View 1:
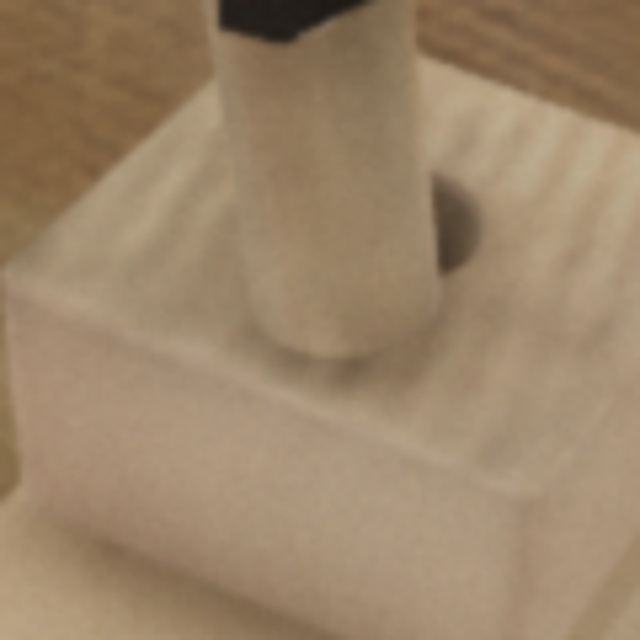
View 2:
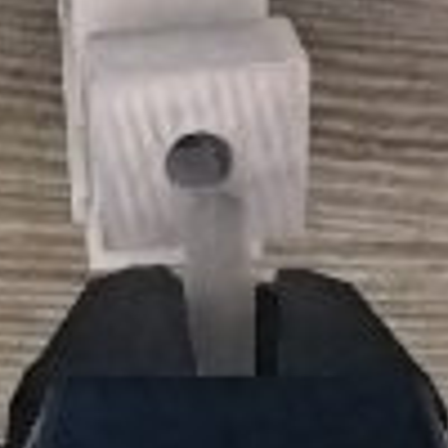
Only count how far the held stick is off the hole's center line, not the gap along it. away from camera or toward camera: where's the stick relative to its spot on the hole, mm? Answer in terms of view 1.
toward camera, 8.6 mm
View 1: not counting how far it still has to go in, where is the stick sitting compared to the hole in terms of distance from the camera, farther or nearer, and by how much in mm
nearer, 8.6 mm
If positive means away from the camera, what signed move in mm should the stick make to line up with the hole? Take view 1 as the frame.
+8.6 mm
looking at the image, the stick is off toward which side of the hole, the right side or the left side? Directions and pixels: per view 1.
the left side
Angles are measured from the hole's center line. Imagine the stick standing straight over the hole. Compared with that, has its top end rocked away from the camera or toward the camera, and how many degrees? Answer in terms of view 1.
Away from the camera, 3.0 degrees.
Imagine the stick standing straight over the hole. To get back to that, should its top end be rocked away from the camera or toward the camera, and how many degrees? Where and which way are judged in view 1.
Toward the camera, 3.0 degrees.
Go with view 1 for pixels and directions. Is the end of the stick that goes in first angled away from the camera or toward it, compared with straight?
toward
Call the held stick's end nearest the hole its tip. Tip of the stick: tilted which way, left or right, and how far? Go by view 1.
6.5° to the right
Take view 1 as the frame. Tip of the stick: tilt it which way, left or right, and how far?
6.5° to the left
